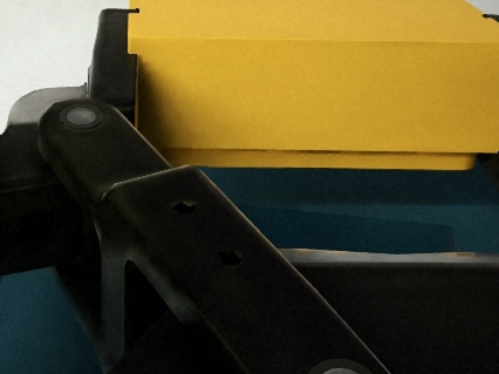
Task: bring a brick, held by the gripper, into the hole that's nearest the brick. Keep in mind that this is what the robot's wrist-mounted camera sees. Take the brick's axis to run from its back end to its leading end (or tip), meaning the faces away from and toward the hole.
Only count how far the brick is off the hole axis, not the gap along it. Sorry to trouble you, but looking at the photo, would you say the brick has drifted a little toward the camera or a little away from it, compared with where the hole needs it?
away

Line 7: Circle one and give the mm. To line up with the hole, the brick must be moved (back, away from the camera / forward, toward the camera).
Forward, toward the camera, 10.4 mm

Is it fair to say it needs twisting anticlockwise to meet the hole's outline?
No

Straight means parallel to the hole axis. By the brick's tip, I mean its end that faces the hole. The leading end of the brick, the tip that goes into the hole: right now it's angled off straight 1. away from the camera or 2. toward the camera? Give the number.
2
